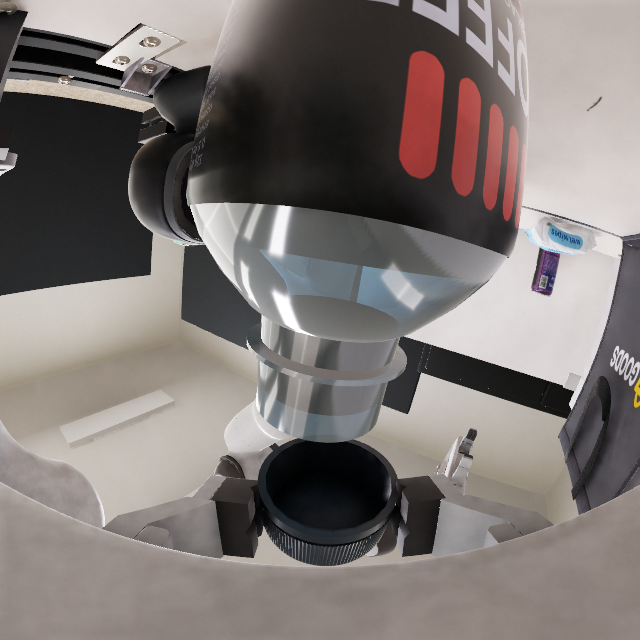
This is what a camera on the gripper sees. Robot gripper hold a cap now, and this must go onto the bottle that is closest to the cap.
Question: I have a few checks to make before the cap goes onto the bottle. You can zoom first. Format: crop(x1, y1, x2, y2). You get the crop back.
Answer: crop(210, 320, 490, 600)
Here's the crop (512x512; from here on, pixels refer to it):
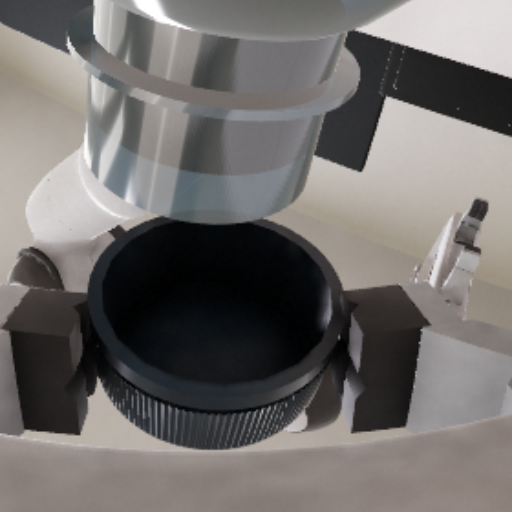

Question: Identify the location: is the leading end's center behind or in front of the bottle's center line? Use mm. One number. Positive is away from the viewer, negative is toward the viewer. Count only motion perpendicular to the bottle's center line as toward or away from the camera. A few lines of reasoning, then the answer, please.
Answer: Leading end at [218, 289], bottle at [196, 153]
Gap along the axis ≈ 19.2 mm
Pushed straight on, it lands at [241, 190]
Its miss has a component of 28.6 px toward the viewer
Scale that way ≈ 3.87 px/mm
Offset = 28.6 / 3.87 = 7.4 mm
Final answer: -7.4

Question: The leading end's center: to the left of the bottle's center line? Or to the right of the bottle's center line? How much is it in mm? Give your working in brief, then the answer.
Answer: Leading end at [218, 289], bottle at [196, 153]
Gap along the axis ≈ 19.2 mm
Pushed straight on, it lands at [241, 190]
Its miss has a component of 51.4 px to the right
Scale that way ≈ 7.22 px/mm
Offset = 51.4 / 7.22 = 7.1 mm
Final answer: 7.1 mm right

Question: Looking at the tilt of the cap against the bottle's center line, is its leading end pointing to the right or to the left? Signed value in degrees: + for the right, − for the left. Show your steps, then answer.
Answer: Leading end at [218, 289]
10 mm back along its center line: [212, 328]
If it were straight, that would be at [207, 331]
The difference has a component of 4.7 px to the right
At about 6.21 px/mm, that's 4.7 / 6.21 = 0.8 mm
Its rear end leans asin(0.8 / 10) = 5° that way, so its leading end points to the left
Final answer: -5

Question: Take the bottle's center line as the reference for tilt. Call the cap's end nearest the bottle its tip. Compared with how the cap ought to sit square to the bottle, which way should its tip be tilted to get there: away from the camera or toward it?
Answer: Away from the camera

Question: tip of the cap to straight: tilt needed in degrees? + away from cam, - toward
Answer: +4°

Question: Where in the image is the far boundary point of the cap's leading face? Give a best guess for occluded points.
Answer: [230, 210]

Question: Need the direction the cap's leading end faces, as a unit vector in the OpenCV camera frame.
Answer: [0.06, -0.94, -0.33]
